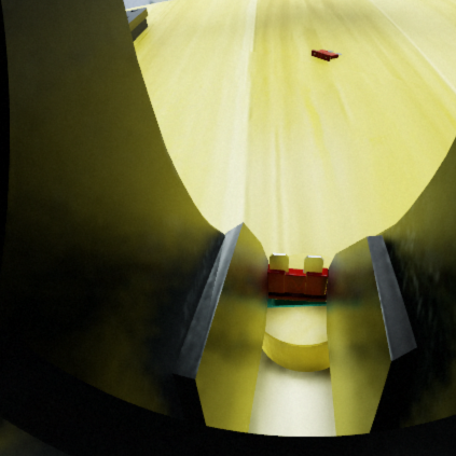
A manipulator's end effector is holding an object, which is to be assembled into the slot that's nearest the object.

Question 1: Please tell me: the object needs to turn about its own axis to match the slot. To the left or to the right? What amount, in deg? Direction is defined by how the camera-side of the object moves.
Right, 3.8°

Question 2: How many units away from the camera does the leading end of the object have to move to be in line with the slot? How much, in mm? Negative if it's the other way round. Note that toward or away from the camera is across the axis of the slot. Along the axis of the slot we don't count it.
+0.1

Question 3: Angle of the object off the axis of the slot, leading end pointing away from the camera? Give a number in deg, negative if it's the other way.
+4.4

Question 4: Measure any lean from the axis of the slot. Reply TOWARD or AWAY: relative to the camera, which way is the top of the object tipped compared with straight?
TOWARD

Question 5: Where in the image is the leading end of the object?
(294, 293)

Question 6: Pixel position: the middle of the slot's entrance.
(305, 295)

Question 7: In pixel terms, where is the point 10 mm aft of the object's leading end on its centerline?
(295, 275)

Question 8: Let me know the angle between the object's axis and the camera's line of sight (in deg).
30.6°

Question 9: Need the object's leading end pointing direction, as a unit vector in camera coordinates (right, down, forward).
[-0.04, 0.65, 0.76]

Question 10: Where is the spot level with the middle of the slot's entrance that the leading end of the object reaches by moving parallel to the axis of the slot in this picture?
(294, 296)

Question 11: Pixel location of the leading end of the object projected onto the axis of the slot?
(305, 292)

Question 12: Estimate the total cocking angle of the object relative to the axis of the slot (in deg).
6.5°
